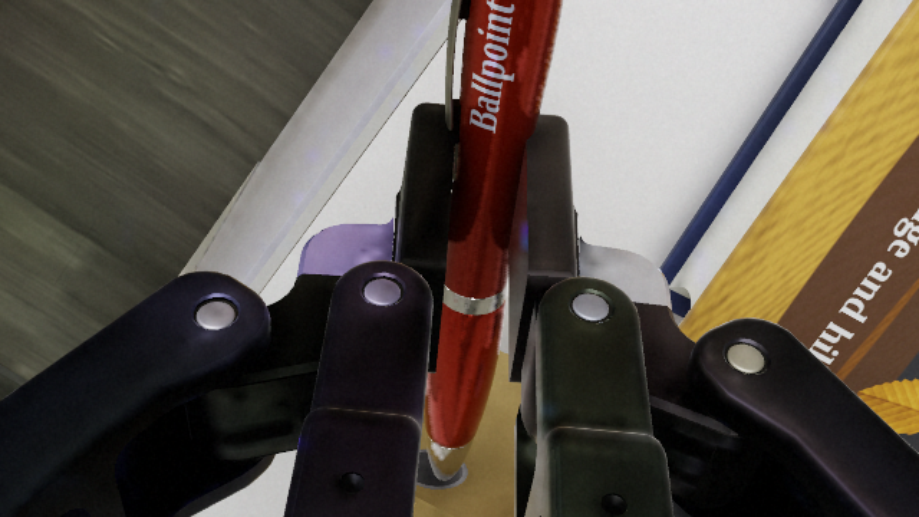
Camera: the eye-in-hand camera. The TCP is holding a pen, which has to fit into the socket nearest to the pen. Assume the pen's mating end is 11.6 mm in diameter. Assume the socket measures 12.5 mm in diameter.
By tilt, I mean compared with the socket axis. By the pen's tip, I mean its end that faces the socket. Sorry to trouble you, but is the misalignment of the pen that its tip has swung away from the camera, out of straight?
Yes
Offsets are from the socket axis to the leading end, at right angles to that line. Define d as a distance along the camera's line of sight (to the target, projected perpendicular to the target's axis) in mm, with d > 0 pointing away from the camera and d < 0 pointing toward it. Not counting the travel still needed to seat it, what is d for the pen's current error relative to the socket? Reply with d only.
-3
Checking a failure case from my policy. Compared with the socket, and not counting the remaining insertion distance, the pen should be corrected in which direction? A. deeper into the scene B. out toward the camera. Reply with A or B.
A
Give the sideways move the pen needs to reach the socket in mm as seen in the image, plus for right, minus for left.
-2 mm
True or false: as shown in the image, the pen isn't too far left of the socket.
True
